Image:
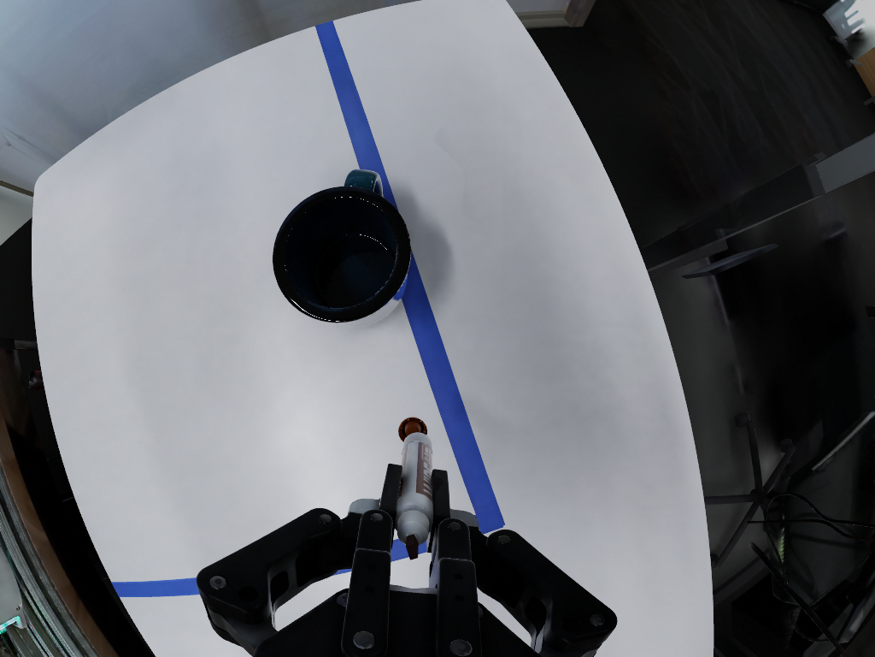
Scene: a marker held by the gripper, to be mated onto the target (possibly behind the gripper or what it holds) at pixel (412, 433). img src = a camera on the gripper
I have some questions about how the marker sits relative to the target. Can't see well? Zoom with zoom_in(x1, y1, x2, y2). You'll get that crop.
zoom_in(360, 390, 460, 490)
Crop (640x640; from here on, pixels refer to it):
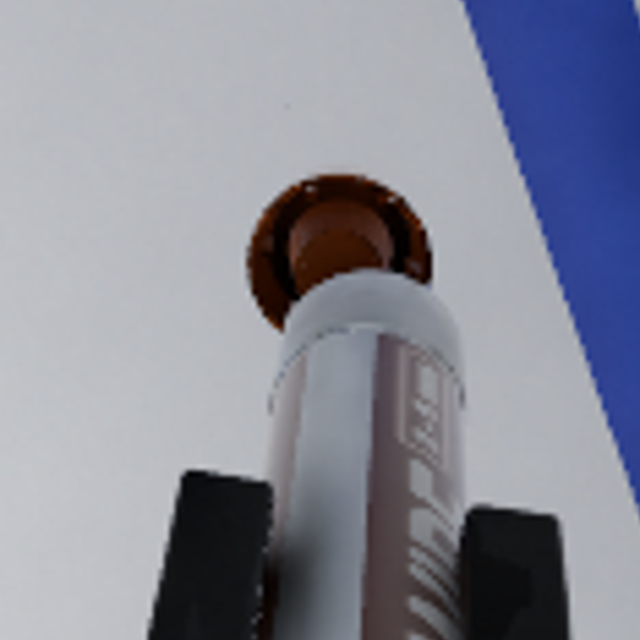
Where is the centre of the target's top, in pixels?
(339, 274)
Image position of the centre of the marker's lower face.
(371, 355)
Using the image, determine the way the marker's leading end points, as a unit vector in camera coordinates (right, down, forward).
[-0.03, -0.06, 1.00]
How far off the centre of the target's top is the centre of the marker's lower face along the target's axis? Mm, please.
Can't tell exactly from nearly end-on: roughly 0 to 12 mm. A side view would settle it.
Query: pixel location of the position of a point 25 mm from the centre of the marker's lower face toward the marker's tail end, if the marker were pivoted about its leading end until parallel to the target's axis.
(372, 415)
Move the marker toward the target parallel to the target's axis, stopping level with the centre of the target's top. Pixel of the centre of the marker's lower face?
(370, 342)
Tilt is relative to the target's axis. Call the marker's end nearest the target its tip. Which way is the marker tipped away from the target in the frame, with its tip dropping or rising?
rising
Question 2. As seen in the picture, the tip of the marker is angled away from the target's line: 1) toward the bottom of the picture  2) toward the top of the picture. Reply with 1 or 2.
2
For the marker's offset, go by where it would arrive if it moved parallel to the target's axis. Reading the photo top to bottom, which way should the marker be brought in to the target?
Toward the top
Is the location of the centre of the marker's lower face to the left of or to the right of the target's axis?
right
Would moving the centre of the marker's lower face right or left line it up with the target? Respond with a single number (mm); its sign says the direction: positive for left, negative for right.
3
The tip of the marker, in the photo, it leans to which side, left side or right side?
right
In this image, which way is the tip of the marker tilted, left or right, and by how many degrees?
Right, 2 degrees
